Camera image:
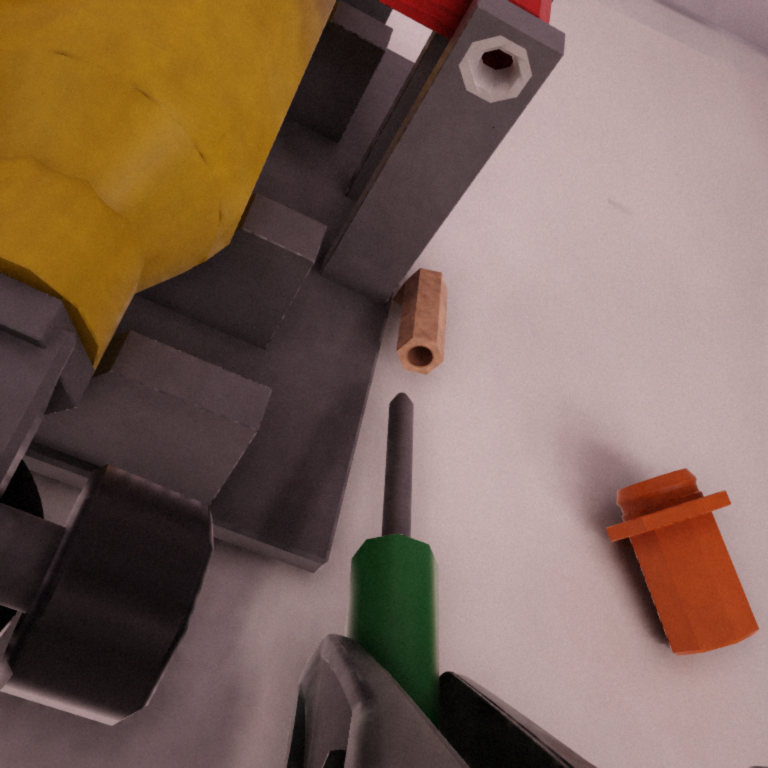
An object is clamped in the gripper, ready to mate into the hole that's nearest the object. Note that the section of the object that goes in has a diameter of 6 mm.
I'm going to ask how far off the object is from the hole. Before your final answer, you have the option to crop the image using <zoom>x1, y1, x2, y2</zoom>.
<zoom>330, 290, 530, 490</zoom>
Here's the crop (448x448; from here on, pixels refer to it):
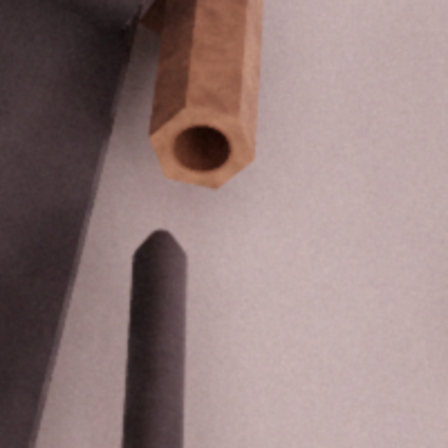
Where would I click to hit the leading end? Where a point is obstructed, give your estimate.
(161, 236)
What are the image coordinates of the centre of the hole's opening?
(201, 148)
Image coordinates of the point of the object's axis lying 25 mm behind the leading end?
(154, 401)
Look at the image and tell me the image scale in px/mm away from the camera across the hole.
6.9
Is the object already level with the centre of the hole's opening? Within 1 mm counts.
No
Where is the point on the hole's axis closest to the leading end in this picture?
(194, 225)
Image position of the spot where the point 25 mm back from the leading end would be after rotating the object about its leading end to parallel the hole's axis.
(142, 398)
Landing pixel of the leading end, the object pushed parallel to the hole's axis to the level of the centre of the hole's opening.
(170, 160)
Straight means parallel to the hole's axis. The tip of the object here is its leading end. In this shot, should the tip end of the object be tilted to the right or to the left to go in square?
It should be tilted to the right.
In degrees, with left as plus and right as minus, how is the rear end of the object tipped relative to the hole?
-3°
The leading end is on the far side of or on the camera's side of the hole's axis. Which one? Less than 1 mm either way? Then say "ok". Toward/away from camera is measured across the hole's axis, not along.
Far side
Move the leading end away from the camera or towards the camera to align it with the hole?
Towards
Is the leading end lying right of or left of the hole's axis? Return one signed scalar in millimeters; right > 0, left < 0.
-3
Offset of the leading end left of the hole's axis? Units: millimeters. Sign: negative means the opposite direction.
+3
